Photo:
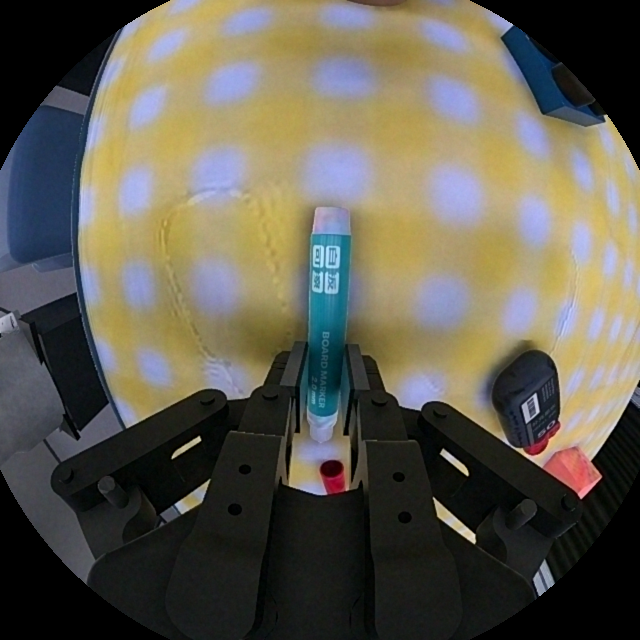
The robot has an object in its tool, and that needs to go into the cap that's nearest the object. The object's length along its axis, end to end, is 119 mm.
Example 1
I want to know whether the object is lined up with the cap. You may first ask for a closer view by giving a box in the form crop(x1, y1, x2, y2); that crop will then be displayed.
crop(270, 350, 400, 480)
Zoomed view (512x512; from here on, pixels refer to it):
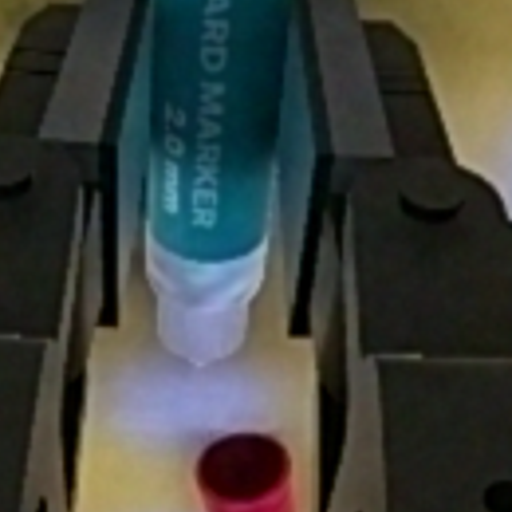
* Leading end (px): (199, 362)
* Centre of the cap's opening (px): (242, 466)
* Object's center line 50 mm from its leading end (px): (215, 76)
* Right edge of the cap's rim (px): (282, 457)
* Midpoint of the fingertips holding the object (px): (218, 73)
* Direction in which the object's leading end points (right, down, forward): [-0.04, 0.94, 0.34]
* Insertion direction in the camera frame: [0.15, 0.93, 0.33]
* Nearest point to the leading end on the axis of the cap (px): (216, 347)
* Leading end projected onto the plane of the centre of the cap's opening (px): (227, 480)

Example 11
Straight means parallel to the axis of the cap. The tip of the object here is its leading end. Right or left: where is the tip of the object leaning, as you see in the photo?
left

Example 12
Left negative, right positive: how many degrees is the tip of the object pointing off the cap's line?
-10°

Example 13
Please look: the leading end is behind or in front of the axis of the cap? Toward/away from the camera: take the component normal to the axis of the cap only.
In front

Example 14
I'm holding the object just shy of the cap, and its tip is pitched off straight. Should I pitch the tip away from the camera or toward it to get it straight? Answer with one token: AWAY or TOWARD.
TOWARD

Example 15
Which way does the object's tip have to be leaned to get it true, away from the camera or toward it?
Toward
